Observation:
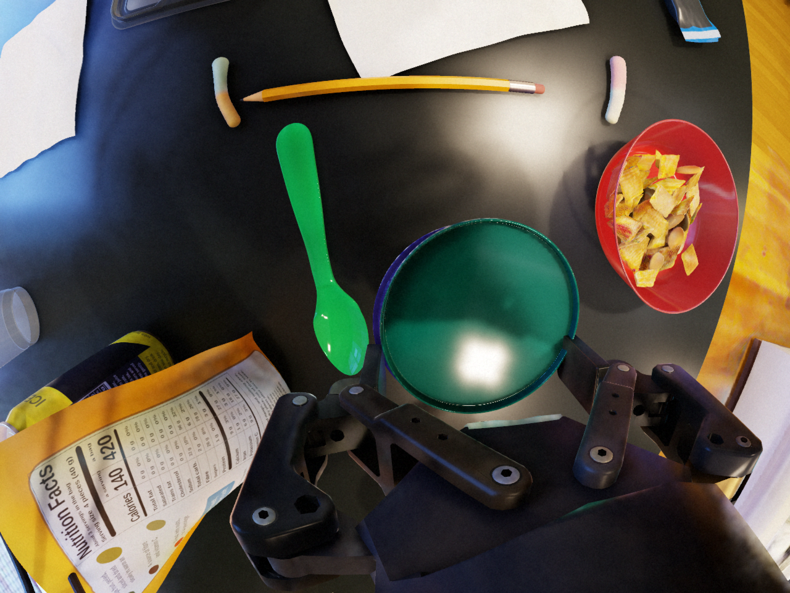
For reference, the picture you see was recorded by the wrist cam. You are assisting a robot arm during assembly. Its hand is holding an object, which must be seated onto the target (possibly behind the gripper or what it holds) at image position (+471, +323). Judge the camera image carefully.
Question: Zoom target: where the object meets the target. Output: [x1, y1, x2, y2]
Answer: [270, 140, 680, 550]
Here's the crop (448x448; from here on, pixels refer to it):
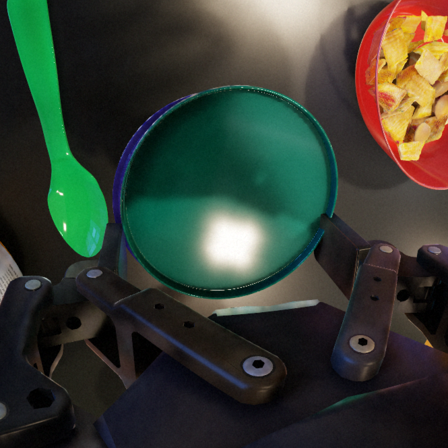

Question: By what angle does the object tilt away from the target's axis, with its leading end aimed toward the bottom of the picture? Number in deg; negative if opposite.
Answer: -1

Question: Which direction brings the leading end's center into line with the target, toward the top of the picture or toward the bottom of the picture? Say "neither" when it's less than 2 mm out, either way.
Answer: Down

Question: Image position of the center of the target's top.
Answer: (220,200)

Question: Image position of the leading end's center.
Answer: (232,196)

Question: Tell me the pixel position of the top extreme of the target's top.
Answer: (225,90)

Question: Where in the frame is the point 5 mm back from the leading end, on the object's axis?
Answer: (235,201)

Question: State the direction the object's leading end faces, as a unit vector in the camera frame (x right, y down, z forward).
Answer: [0.01, -0.28, 0.96]

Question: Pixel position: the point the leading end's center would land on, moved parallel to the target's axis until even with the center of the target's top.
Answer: (230,193)

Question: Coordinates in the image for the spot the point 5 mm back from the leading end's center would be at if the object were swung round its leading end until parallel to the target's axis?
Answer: (235,200)
